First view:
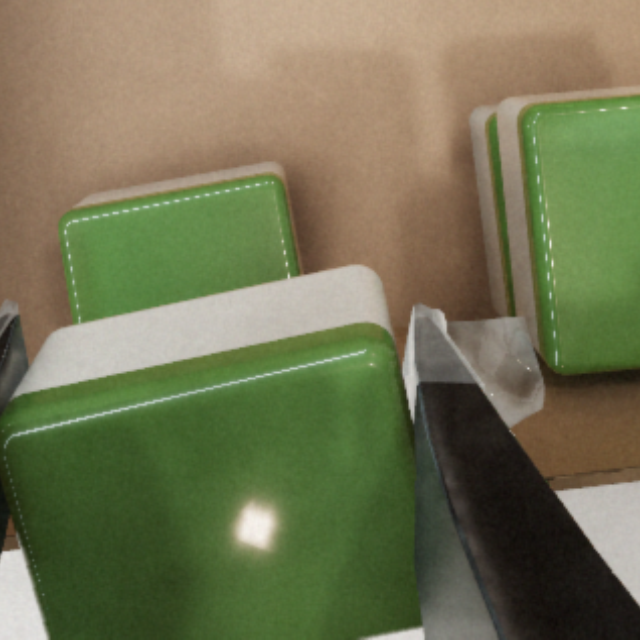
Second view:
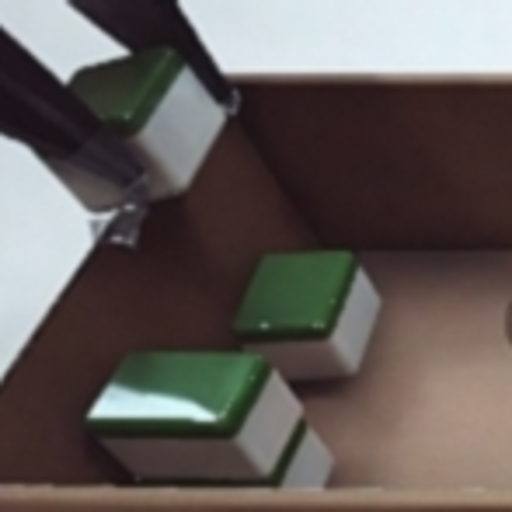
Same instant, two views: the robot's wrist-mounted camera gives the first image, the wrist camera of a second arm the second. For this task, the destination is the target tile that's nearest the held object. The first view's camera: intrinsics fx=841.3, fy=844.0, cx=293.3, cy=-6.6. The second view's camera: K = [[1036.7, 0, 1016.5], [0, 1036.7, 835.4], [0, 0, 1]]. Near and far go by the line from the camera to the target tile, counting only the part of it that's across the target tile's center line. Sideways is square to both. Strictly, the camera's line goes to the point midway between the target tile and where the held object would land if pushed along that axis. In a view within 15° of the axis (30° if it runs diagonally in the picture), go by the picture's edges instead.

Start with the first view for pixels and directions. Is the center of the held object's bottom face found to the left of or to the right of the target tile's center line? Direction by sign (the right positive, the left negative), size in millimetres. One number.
+13.5
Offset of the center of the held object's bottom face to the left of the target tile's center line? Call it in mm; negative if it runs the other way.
-13.5
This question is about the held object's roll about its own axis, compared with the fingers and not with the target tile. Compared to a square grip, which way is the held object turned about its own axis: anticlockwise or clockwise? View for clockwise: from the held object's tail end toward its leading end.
Anticlockwise
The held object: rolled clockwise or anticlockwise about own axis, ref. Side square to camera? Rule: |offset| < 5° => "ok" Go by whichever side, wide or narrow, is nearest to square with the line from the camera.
Anticlockwise
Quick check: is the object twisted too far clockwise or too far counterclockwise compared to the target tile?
counterclockwise
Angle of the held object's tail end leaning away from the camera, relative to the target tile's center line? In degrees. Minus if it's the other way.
+9.1
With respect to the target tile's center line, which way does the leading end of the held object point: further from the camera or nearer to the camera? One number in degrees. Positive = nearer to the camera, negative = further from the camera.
+9.1
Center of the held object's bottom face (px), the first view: [237, 407]
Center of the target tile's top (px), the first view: [182, 282]
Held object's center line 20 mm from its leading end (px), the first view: [222, 519]
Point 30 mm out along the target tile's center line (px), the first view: [156, 339]
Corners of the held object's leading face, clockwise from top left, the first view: [45, 326], [373, 255], [426, 488], [107, 553]
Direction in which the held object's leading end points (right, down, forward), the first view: [0.01, -0.11, 0.99]
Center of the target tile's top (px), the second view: [290, 288]
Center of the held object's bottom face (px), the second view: [164, 168]
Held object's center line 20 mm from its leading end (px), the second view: [103, 96]
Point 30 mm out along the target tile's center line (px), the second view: [232, 202]
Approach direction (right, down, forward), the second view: [0.01, 0.47, 0.88]
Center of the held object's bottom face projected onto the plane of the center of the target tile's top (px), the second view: [266, 312]
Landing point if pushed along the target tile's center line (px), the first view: [253, 295]
